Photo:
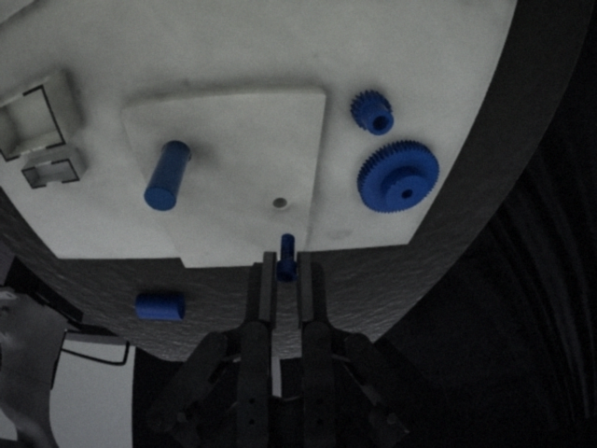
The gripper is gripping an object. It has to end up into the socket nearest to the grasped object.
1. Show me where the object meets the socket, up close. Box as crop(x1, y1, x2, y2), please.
crop(240, 170, 350, 280)
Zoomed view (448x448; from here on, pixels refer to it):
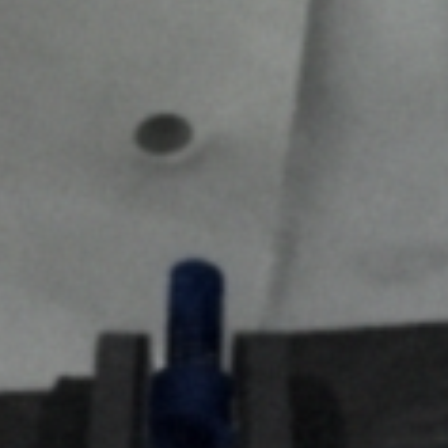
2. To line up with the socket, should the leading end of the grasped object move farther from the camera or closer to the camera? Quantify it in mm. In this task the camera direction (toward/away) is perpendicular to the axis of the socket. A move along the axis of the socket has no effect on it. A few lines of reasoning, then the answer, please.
Leading end at (196,274), socket at (163,135)
Gap along the axis ≈ 26.8 mm
Pushed straight in, it lands at (180,140)
Its miss has a component of 6.6 px farther from the camera
Scale that way ≈ 4.4 px/mm
Offset = 6.6 / 4.4 = 1.5 mm
Final answer: closer, 1.5 mm
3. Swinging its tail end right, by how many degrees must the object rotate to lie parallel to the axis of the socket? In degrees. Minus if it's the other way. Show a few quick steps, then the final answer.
Leading end at (196,274)
20 mm back along its center line: (192,394)
If it were straight, that would be at (211,395)
The difference has a component of 18.9 px left
At about 7.6 px/mm, that's 18.9 / 7.6 = 2.5 mm
Its tail end leans asin(2.5 / 20) = 7° that way, so its leading end points right
Final answer: 7
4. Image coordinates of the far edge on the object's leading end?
(198,291)
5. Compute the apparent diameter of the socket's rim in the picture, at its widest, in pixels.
57 px
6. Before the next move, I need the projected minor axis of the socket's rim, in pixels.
40 px
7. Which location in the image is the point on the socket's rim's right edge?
(192,132)
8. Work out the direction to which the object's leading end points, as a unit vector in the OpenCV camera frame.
[0.01, -0.75, 0.66]
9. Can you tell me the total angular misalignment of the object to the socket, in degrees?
7°
